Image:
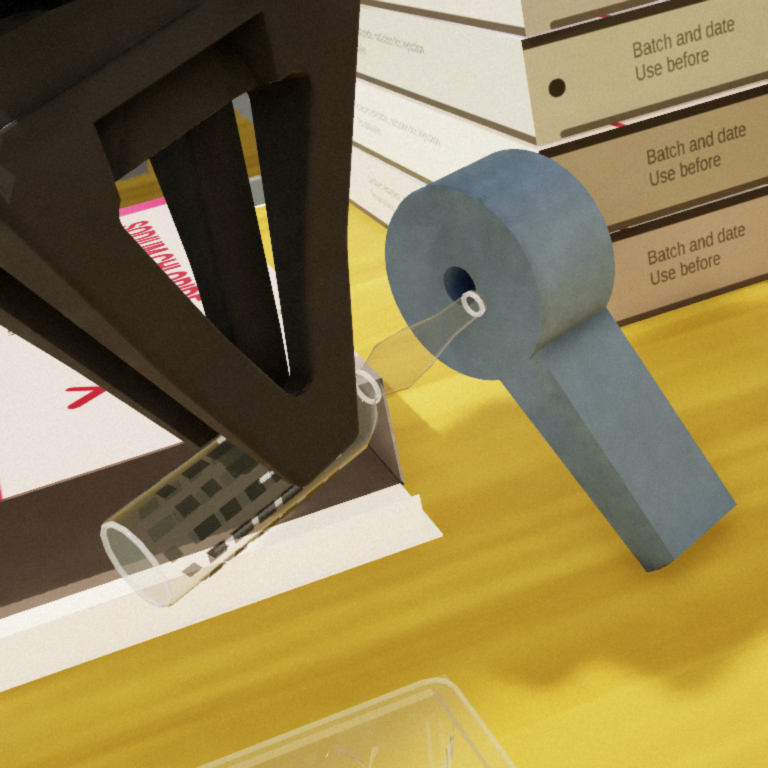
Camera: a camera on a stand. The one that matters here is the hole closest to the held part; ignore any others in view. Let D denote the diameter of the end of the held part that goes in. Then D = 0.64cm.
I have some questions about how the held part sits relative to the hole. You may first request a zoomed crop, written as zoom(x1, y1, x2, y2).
zoom(360, 200, 620, 460)
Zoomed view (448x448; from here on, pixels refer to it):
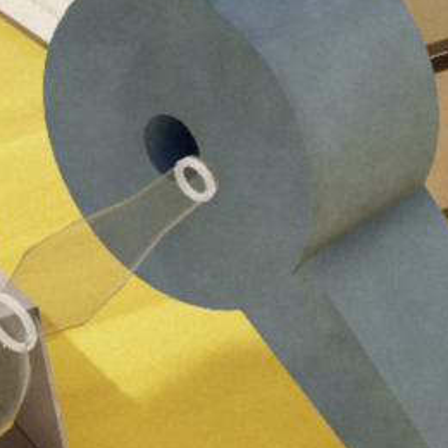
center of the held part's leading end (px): (212, 165)
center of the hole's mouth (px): (171, 148)
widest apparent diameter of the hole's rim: 74 px
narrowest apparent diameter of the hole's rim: 49 px
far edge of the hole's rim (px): (150, 161)
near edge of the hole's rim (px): (193, 135)
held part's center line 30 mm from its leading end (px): (23, 312)
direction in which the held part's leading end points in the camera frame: [0.67, -0.52, 0.52]
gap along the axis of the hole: 3 mm
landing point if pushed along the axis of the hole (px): (232, 154)
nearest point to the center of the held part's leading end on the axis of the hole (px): (151, 160)
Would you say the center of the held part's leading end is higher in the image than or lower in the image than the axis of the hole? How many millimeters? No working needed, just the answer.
lower, 4 mm
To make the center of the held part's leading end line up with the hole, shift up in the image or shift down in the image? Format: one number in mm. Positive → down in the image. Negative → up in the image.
-4
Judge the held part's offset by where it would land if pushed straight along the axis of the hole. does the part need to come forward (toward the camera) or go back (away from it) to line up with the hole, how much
back, 8 mm
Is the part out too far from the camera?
No
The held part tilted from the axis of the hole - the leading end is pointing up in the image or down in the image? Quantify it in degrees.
up, 6.1°
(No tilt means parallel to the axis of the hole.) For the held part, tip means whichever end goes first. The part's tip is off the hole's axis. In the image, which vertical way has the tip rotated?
Up
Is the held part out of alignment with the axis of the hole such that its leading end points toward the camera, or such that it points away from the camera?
toward
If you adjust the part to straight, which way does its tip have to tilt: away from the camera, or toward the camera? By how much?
Away from the camera, 4.9 degrees
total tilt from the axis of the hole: 7.8°
